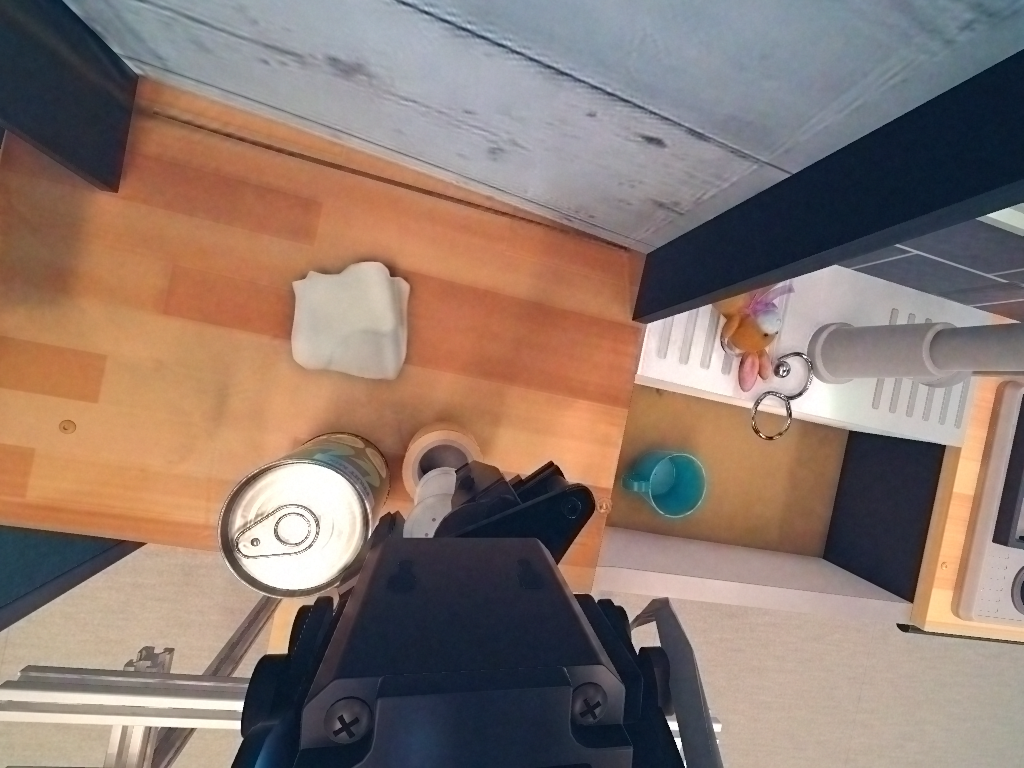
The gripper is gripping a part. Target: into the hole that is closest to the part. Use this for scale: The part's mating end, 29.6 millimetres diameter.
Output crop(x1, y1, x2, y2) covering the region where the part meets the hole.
crop(360, 420, 510, 570)
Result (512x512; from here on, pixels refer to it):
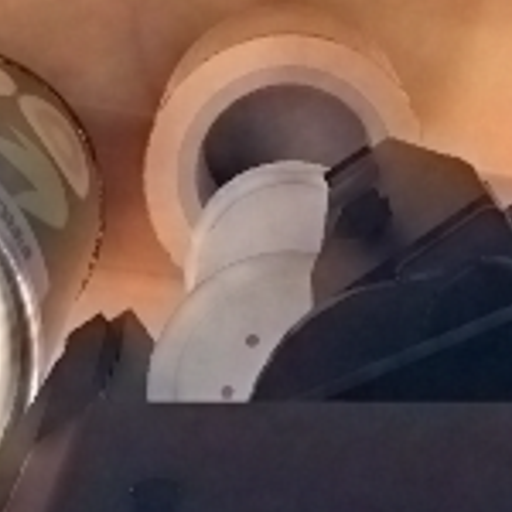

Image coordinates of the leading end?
[288, 258]

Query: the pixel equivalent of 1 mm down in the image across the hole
5.8

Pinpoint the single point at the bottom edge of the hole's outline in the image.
[287, 260]

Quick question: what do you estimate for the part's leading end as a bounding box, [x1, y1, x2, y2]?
[186, 159, 387, 357]

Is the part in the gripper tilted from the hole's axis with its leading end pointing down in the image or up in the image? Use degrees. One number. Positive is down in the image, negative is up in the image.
+2

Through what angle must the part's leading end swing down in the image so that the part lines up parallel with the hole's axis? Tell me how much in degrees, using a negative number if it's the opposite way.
-2

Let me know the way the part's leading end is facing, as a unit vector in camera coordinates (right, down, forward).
[-0.16, -0.01, 0.99]

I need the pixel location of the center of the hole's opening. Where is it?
[286, 171]

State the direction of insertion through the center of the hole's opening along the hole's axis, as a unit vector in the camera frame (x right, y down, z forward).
[-0.18, -0.04, 0.98]

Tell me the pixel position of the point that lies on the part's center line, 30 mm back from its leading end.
[286, 325]

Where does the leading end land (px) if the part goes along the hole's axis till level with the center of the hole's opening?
[285, 203]

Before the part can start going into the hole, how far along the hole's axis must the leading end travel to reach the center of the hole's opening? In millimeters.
Can't tell exactly when looking along the axis: probably 17 to 42 mm. A look from the side would settle it.

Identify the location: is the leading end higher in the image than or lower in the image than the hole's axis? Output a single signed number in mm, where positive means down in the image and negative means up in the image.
+5.5

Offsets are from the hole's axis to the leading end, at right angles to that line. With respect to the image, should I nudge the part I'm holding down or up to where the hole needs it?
up

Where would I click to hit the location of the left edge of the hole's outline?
[195, 176]
